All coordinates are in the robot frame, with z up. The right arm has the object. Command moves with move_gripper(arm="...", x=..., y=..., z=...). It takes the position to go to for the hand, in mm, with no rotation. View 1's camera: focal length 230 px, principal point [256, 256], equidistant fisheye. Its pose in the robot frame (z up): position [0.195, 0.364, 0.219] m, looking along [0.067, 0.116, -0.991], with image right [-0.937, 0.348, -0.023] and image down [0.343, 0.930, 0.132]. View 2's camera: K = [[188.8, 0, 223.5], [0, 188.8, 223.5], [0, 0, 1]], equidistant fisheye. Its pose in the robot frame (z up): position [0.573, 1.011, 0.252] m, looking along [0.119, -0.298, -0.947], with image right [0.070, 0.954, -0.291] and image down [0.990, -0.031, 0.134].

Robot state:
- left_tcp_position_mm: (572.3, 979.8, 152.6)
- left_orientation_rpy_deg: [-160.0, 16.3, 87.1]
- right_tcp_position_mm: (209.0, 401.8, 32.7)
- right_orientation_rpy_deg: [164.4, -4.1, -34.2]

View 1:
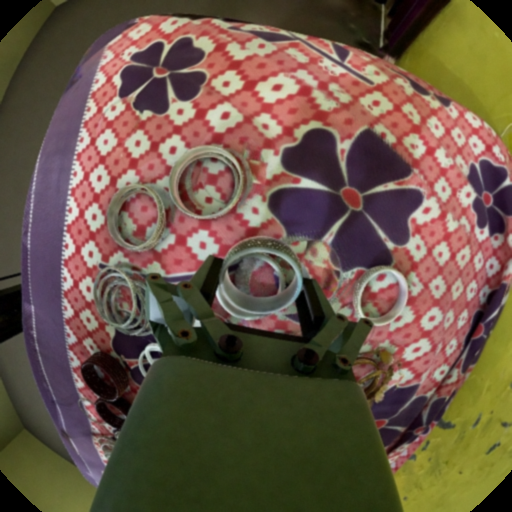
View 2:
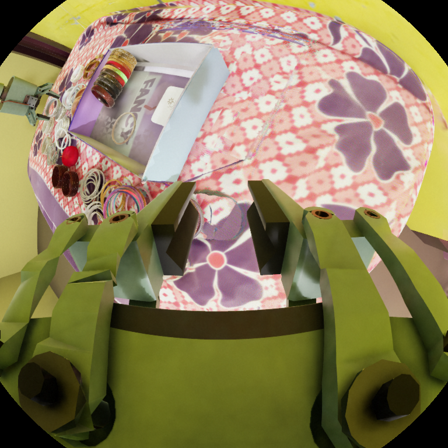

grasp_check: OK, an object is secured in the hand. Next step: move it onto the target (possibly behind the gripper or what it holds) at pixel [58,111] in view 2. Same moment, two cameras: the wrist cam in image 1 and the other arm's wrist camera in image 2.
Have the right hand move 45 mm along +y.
move_gripper(arm="right", x=209.0, y=446.8, z=32.7)

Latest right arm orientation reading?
[164.4, -4.1, -34.2]
